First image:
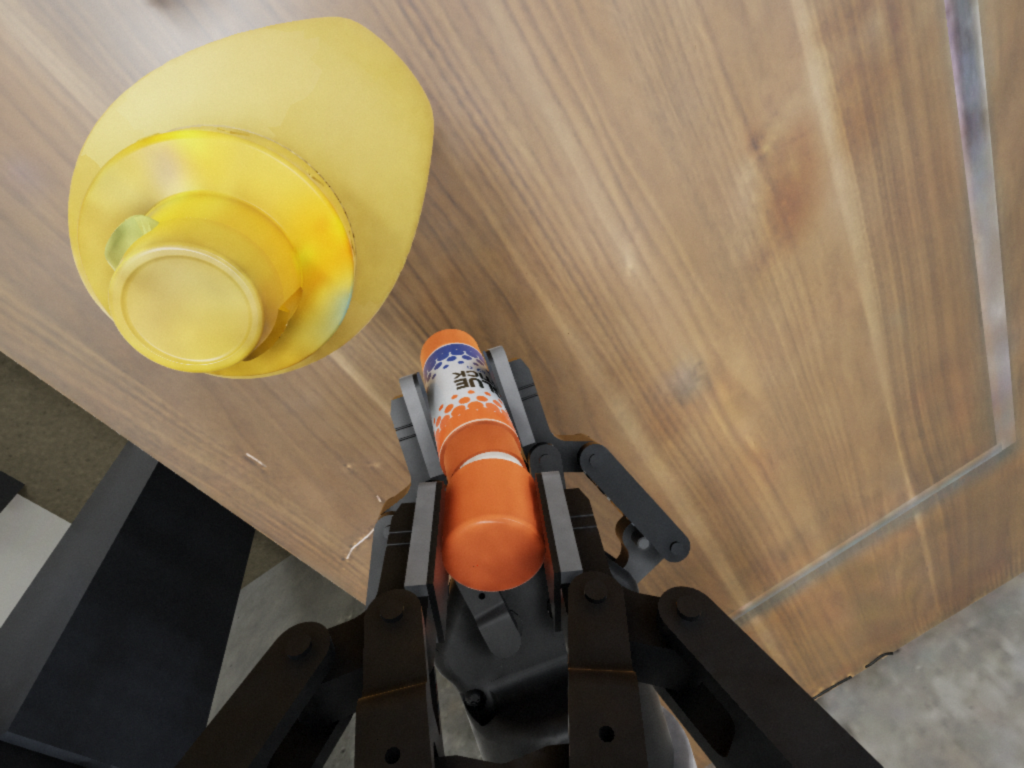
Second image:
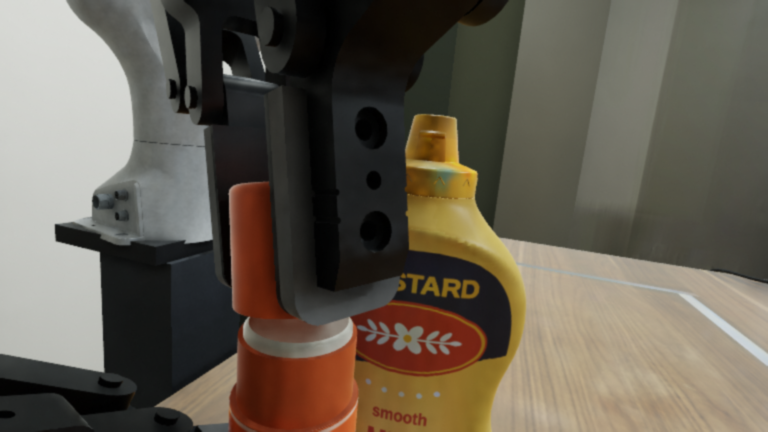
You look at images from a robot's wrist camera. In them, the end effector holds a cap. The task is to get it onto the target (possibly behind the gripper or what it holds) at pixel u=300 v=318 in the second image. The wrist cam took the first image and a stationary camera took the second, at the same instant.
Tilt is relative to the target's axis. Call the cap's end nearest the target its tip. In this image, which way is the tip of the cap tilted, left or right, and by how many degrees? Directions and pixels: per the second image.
Right, 5 degrees
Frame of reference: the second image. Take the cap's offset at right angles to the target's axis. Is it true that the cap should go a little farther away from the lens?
No
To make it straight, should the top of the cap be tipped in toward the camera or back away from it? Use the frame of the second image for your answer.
It should be tipped 9 degrees in toward the camera.
